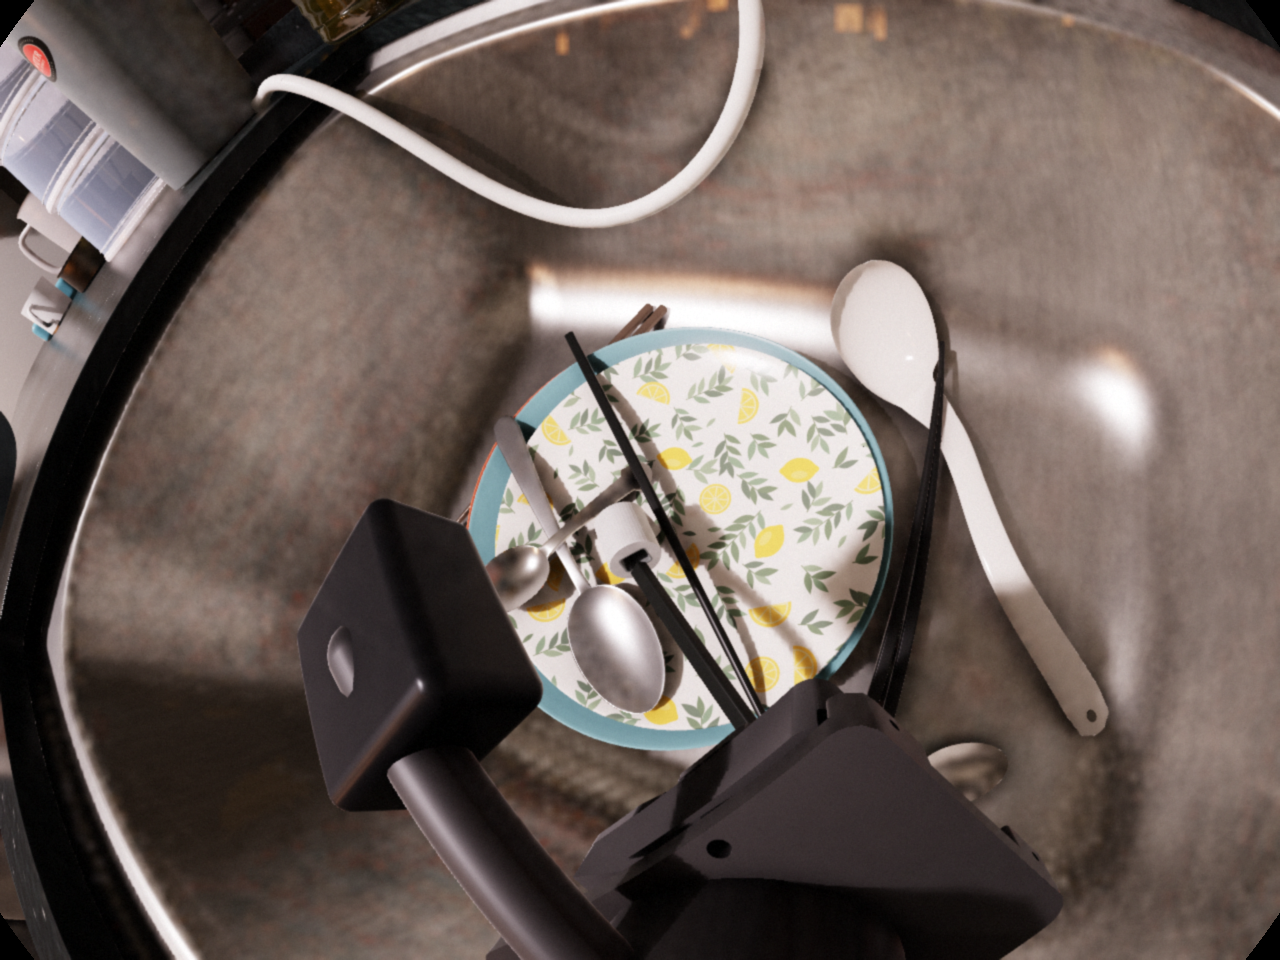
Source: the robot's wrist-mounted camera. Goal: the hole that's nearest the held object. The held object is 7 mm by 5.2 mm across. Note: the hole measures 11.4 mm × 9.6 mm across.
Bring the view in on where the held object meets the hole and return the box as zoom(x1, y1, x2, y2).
zoom(580, 540, 680, 640)
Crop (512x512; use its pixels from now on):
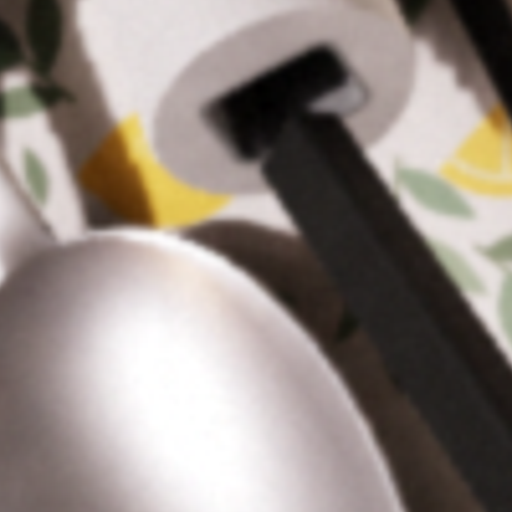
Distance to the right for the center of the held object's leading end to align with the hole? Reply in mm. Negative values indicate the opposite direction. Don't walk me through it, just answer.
0.3
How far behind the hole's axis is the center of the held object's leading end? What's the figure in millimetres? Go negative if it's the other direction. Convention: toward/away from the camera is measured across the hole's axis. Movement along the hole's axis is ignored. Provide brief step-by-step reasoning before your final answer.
Leading end at (295, 139), hole at (285, 104)
Gap along the axis ≈ 3.1 mm
Pushed straight in, it lands at (284, 110)
Its miss has a component of 5.0 px away from the viewer
Scale that way ≈ 7.47 px/mm
Offset = 5.0 / 7.47 = 0.7 mm
So: 0.7
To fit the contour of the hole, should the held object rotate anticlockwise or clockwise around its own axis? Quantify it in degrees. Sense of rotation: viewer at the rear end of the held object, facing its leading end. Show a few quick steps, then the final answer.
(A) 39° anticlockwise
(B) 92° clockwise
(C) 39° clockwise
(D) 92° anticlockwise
Across its leading end, its midline runs from (278, 171) to (313, 106)
Matched to the hole, that would run from (260, 163) to (331, 114)
So it's rolled about 39° anticlockwise
So: C
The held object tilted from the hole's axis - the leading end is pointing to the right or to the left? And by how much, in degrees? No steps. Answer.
9° left
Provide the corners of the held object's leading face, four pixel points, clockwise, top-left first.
(287, 105), (339, 107), (304, 171), (252, 170)
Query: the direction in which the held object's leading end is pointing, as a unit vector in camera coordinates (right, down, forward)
[-0.45, -0.55, 0.70]
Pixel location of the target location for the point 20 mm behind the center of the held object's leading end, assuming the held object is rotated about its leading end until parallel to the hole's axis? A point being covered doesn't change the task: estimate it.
(376, 330)
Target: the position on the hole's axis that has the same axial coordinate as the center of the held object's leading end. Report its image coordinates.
(297, 132)
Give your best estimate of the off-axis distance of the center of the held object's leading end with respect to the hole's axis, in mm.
0.8
